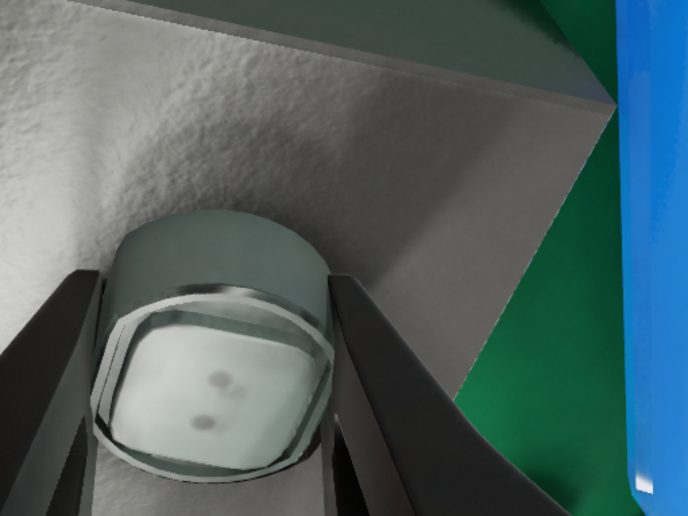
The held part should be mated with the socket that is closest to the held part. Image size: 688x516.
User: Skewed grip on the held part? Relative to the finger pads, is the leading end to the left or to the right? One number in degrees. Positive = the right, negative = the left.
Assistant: -0.4
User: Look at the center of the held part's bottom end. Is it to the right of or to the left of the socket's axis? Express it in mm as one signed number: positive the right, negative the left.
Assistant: -0.4
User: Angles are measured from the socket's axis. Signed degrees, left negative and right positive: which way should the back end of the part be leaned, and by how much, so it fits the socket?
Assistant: +3.7°
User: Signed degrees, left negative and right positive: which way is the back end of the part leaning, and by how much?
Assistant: -3.7°
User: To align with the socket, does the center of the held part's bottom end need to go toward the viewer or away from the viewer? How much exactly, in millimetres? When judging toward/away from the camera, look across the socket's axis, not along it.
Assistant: 16.3 mm away
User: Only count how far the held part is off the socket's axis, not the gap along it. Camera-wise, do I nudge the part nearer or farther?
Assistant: farther
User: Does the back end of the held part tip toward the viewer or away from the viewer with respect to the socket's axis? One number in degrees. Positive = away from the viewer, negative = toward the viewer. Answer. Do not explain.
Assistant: -1.1
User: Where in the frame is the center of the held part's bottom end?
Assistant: [212, 301]
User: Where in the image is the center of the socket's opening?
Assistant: [223, 396]
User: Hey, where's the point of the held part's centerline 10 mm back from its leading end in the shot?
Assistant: [211, 371]
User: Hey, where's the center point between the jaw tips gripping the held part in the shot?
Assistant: [212, 315]
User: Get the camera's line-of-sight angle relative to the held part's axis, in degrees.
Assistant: 43.9
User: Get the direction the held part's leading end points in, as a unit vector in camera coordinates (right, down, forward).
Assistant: [-0.01, -0.48, 0.88]
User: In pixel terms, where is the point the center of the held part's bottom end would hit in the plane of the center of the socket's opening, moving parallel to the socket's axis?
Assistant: [211, 297]
